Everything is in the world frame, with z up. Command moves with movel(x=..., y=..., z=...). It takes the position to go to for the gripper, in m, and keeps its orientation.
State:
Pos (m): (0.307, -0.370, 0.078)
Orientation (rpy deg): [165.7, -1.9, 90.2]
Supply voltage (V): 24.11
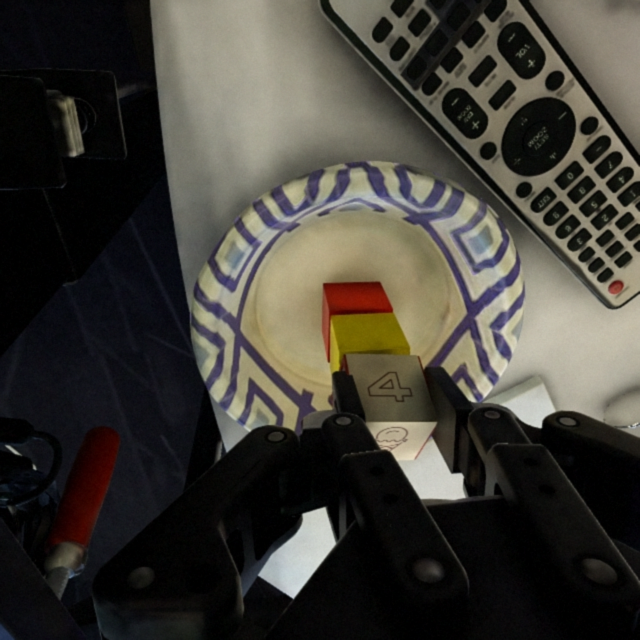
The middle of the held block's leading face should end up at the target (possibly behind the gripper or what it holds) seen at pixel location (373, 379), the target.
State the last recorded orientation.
[165.7, -1.9, 90.2]

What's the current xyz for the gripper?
(0.307, -0.370, 0.078)

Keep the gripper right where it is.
movel(x=0.307, y=-0.370, z=0.078)

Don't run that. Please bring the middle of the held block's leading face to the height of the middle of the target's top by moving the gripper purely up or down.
movel(x=0.307, y=-0.370, z=0.072)
